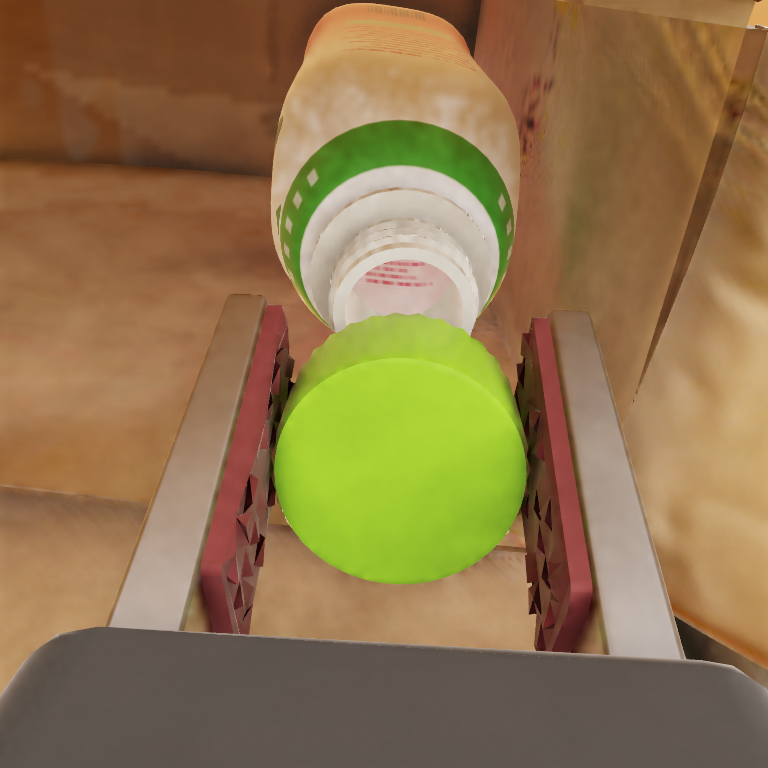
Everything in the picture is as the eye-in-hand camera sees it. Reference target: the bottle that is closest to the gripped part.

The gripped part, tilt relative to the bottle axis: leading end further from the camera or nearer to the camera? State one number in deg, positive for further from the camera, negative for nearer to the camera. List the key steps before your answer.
If it were straight, the gripped part would be seen about 36° from end-on
It's seen about 23° from end-on
Its rear end leans 36 - 23 = 13° nearer to the camera, so its leading end points further from the camera
Answer: +13
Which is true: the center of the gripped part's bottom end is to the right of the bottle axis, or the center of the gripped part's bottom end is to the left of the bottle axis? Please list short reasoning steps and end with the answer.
Leading end at (401,423), bottle at (404,314)
Gap along the axis ≈ 32.5 mm
Pushed straight on, it lands at (394,314)
Its miss has a component of 10.4 px to the left
Scale that way ≈ 5.78 px/mm
Offset = 10.4 / 5.78 = 1.8 mm
Answer: Left
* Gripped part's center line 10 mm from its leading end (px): (400,455)
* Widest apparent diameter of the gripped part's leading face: 230 px
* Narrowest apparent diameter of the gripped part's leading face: 210 px
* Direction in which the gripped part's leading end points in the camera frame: [0.04, -0.35, 0.94]
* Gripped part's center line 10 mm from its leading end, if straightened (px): (404,469)
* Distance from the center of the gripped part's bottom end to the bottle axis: 1.8 mm
